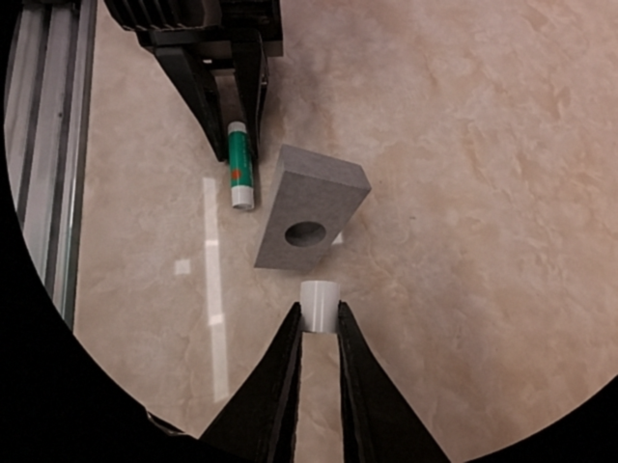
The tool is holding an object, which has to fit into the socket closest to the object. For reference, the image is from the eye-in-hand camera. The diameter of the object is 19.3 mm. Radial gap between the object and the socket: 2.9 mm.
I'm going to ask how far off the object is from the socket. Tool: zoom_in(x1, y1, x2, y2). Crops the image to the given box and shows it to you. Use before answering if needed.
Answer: zoom_in(260, 210, 420, 370)
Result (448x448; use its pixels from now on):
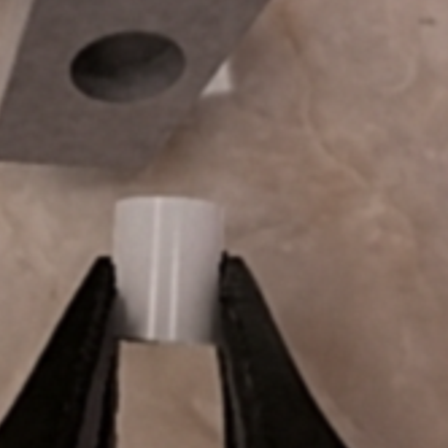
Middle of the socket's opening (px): x=128, y=69
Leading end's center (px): x=169, y=207
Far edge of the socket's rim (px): x=133, y=101
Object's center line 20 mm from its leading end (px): x=166, y=328
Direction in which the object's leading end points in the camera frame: [0.05, -0.91, 0.40]
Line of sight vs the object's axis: 80°
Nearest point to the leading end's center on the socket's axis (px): x=148, y=210
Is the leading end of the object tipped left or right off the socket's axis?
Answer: Right
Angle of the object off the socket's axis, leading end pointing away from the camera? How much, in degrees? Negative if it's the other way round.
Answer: -14
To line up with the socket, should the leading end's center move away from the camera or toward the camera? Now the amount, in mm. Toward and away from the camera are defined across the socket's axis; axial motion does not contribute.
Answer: 0 mm
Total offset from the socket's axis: 4 mm
